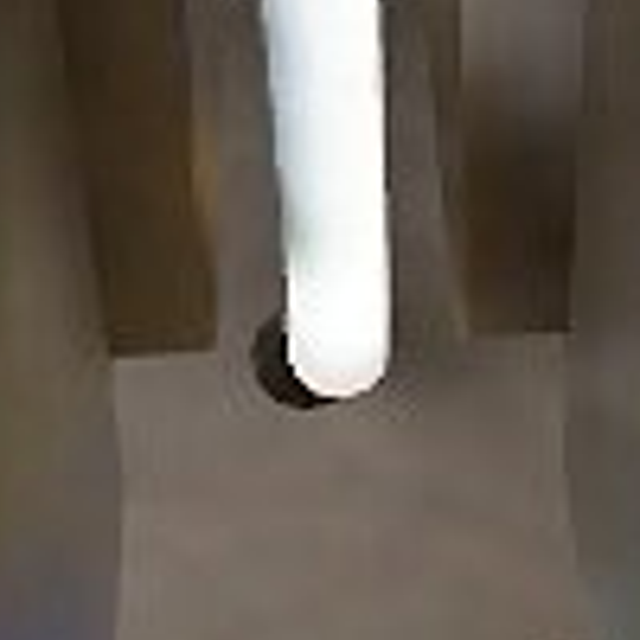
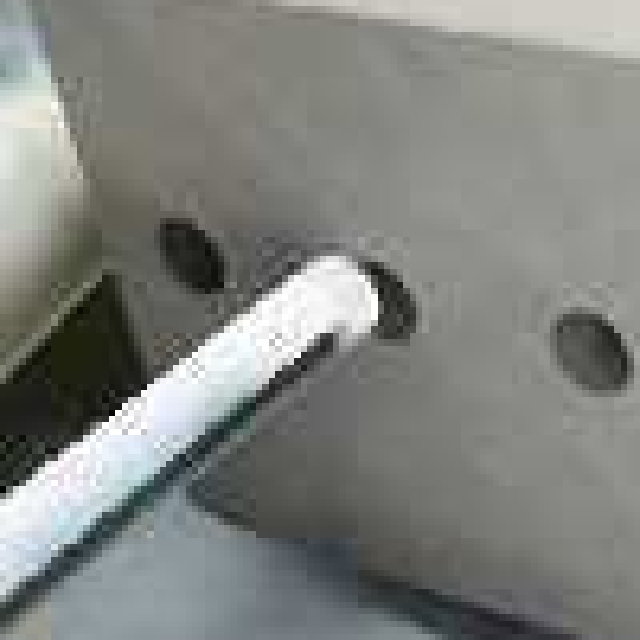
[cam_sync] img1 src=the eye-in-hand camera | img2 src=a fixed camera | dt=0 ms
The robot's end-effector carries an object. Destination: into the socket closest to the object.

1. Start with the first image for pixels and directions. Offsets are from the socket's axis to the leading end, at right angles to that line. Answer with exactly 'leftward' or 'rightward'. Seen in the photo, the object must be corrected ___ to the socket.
leftward

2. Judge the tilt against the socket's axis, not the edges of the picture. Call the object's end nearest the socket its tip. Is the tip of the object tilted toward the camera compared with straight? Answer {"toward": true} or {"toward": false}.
{"toward": true}

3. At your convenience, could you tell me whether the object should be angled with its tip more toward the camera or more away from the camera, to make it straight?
Away

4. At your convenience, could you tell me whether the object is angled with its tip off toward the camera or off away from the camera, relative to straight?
Toward
